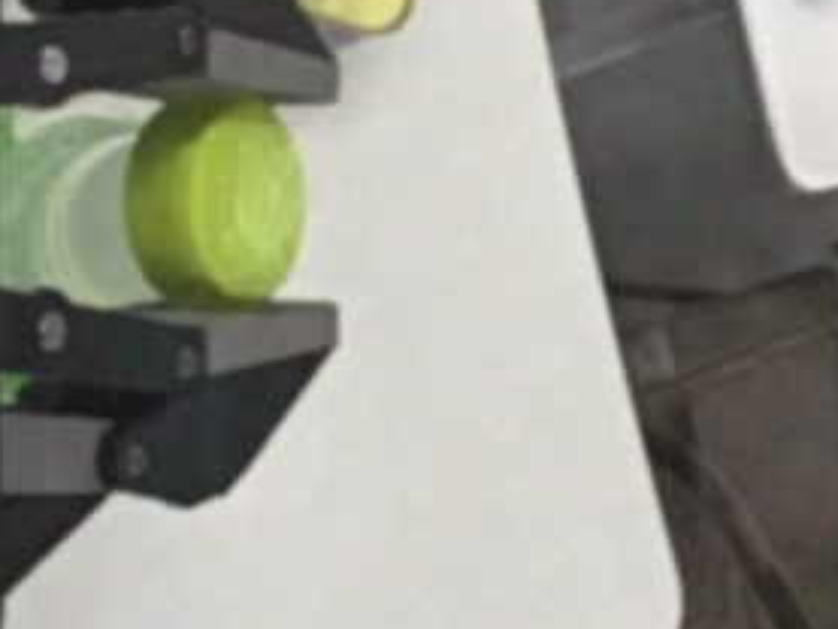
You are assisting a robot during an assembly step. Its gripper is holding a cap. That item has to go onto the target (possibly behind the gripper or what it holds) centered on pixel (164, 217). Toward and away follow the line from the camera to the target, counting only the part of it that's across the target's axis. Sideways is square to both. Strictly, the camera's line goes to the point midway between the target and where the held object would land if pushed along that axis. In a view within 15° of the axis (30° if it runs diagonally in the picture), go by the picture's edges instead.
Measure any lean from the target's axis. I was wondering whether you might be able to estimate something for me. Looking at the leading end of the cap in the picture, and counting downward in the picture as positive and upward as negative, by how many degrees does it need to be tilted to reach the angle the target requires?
+18°
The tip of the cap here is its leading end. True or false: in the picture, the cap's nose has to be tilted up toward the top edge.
False
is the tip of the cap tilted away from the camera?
no
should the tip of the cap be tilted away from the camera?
yes
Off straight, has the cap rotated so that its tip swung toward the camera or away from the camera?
Toward the camera
